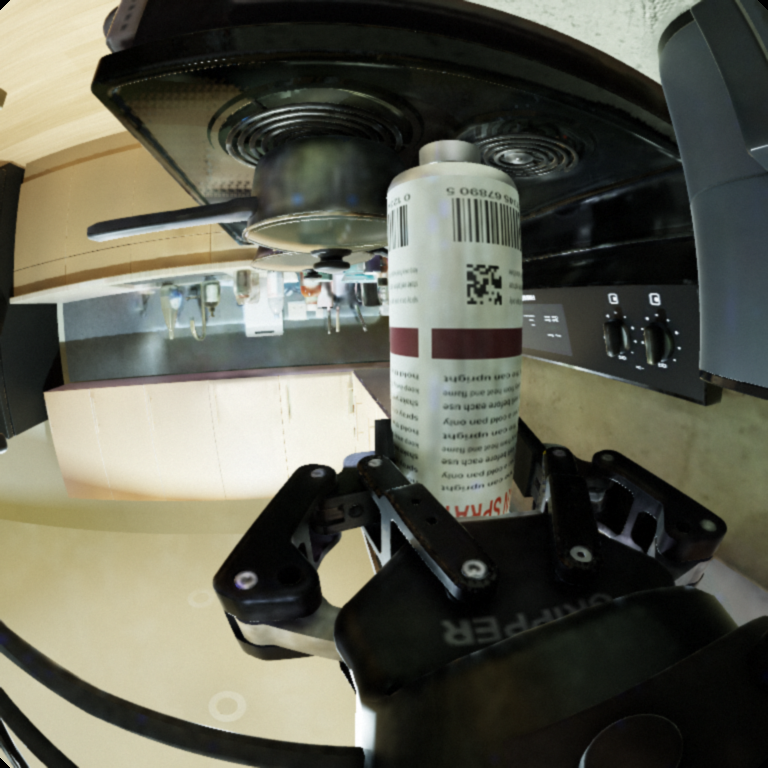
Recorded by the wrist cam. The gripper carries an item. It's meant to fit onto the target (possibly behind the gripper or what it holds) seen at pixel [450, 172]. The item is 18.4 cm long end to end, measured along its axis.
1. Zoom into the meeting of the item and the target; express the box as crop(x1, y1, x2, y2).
crop(280, 60, 580, 360)
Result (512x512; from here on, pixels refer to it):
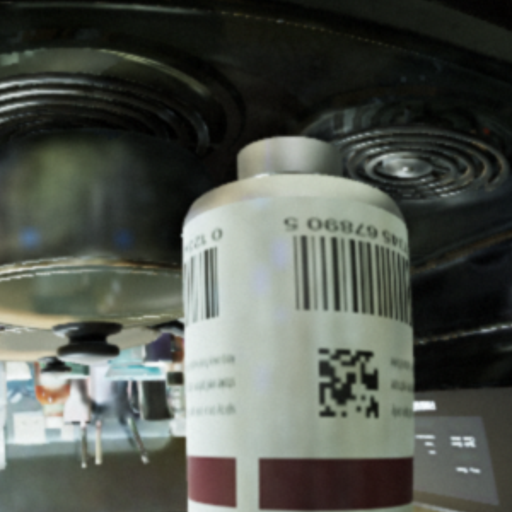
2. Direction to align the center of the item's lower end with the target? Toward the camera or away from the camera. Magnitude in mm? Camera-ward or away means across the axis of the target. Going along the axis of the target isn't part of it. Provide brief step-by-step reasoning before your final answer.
Leading end at (293, 211), target at (291, 191)
Gap along the axis ≈ 7.0 mm
Pushed straight on, it lands at (292, 185)
Its miss has a component of 6.4 px toward the camera
Scale that way ≈ 1.44 px/mm
Offset = 6.4 / 1.44 = 4.4 mm
=> away, 4.4 mm
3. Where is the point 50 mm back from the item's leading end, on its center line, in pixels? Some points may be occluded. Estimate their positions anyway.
(300, 416)
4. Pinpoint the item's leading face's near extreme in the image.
(291, 171)
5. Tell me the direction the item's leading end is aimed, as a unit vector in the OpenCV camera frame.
[-0.02, -0.98, -0.19]
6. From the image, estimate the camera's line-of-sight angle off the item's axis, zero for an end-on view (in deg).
70 degrees
